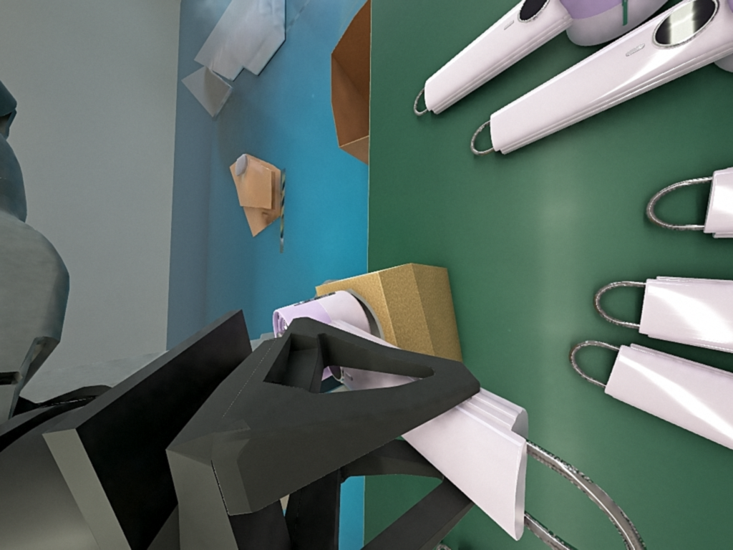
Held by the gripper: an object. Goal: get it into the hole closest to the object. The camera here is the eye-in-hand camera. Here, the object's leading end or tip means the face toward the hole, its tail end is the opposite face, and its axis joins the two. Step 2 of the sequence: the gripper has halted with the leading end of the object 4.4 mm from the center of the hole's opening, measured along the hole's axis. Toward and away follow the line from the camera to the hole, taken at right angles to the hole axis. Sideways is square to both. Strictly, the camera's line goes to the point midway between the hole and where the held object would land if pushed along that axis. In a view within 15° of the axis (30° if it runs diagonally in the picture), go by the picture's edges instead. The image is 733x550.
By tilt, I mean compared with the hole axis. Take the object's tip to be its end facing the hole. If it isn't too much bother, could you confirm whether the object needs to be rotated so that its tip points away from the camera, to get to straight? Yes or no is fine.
Yes
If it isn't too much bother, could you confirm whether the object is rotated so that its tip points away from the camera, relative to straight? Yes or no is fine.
No
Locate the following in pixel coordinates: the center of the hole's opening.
(356, 330)
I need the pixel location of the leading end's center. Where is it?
(350, 323)
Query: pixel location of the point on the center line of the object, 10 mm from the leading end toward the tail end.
(341, 327)
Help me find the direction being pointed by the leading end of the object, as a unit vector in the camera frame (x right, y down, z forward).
[0.78, -0.22, 0.58]
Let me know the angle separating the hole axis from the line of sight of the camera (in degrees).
59.5
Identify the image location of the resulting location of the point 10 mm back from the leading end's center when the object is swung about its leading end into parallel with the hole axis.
(341, 327)
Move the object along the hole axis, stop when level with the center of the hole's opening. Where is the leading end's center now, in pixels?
(354, 321)
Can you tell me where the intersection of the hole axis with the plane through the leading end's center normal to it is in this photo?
(352, 332)
